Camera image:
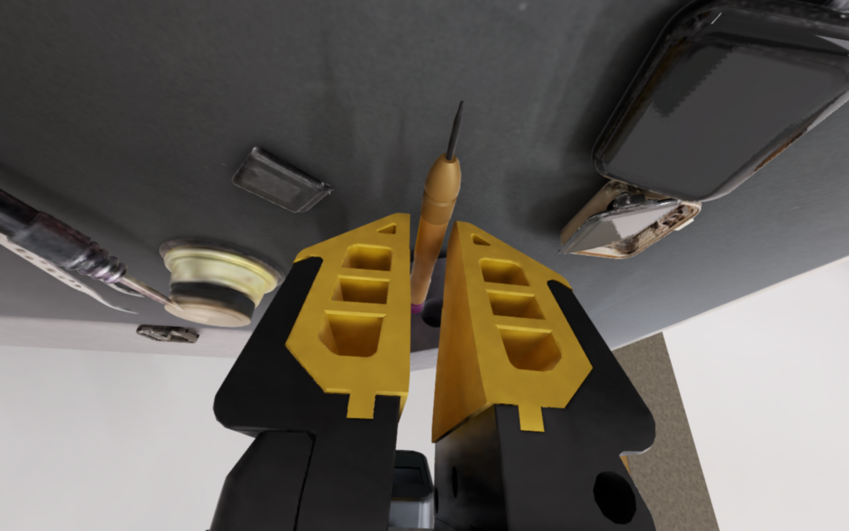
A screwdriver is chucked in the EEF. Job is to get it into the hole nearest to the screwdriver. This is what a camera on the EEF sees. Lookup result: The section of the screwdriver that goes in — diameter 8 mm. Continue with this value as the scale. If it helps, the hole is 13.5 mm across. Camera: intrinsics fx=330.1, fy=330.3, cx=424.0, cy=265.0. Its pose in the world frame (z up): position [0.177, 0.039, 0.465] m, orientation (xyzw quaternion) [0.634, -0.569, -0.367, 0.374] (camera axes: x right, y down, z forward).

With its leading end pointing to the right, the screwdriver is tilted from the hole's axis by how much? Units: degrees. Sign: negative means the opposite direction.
-1
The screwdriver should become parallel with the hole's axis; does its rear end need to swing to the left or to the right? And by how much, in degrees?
left, 1 deg
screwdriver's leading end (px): [414, 305]
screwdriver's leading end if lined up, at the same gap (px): [436, 311]
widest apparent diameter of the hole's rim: 31 px
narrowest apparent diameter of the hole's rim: 29 px
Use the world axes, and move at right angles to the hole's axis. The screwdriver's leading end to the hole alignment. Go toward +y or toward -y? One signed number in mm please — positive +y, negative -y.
-9.8
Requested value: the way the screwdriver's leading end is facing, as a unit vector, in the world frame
[-1.00, 0.04, 0.08]
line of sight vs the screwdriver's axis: 25 deg
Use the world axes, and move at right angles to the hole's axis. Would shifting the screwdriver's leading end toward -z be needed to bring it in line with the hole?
no
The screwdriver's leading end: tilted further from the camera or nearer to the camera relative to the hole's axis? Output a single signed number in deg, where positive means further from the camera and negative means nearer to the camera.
-5
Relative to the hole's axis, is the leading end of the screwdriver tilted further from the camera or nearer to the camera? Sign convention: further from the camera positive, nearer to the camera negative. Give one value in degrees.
-5
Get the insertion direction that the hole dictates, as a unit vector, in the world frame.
[-1.00, 0.00, 0.00]
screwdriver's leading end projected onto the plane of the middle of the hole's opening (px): [413, 307]
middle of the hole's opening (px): [435, 312]
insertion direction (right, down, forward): [-0.08, 0.45, 0.89]
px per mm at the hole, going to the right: 2.3
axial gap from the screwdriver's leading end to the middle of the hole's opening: 1.6 mm
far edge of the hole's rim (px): [439, 298]
